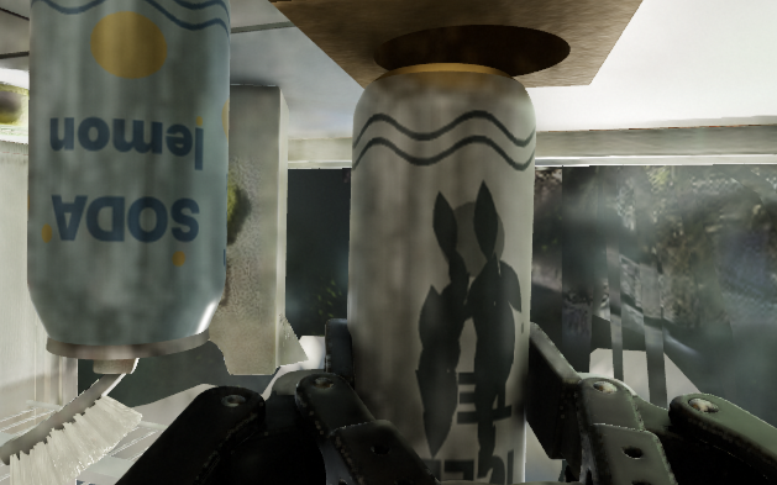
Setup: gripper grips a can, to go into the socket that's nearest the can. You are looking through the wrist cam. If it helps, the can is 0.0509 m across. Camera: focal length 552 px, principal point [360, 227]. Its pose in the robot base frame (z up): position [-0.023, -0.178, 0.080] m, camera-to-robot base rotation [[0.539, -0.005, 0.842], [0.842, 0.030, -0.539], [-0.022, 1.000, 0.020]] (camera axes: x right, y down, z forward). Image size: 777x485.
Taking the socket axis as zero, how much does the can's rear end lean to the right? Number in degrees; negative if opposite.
0
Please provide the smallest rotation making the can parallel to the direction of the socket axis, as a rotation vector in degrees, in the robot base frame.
[0, 1, 0]
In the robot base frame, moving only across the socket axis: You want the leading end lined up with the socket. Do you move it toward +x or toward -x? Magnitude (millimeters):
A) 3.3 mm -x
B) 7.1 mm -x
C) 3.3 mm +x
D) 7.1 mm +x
A
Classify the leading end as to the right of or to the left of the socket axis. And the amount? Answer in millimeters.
6.7 mm left
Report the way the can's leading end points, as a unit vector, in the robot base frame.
[0.01, 0.00, -1.00]
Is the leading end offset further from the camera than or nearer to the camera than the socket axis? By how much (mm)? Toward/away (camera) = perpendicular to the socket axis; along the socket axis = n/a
6.4 mm further
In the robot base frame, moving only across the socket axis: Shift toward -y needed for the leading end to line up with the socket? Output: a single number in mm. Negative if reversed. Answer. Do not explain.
-8.7
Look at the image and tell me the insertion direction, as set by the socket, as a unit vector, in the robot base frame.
[0.00, 0.00, -1.00]
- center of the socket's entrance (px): [468, 57]
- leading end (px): [443, 81]
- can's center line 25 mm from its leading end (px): [440, 169]
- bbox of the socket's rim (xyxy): [373, 24, 570, 81]
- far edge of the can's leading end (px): [444, 98]
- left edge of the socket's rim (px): [373, 60]
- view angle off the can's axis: 76°
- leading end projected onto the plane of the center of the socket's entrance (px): [444, 64]
